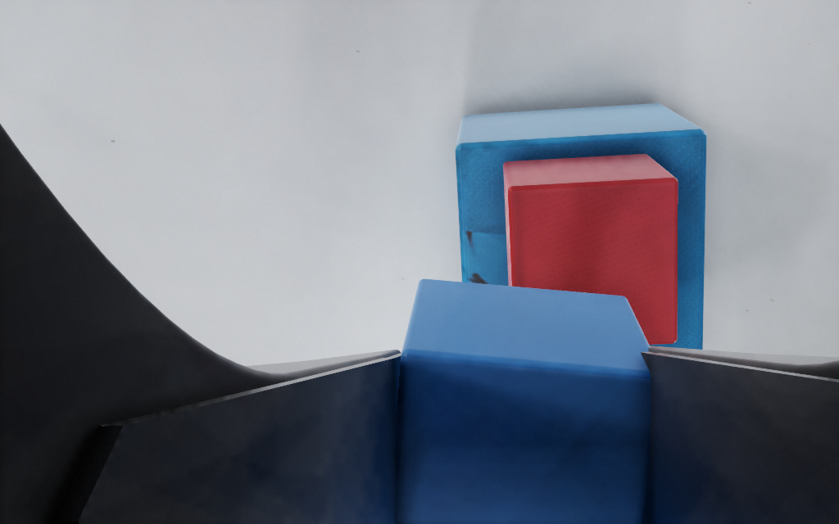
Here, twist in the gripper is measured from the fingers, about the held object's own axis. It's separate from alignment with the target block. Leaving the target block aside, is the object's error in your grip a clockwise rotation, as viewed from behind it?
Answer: Yes

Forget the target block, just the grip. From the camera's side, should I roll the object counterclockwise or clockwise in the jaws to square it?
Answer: counterclockwise

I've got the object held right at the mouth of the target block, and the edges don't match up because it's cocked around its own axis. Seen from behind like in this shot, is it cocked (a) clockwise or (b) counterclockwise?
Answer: a

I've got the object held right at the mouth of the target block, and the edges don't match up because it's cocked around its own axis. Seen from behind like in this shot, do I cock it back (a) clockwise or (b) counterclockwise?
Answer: b

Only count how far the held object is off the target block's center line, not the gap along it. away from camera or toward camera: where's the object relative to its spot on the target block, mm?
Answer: away from camera, 4.9 mm

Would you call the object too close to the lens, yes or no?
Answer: No

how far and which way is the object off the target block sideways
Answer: 16.5 mm left

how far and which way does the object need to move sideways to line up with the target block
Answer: 16.5 mm right
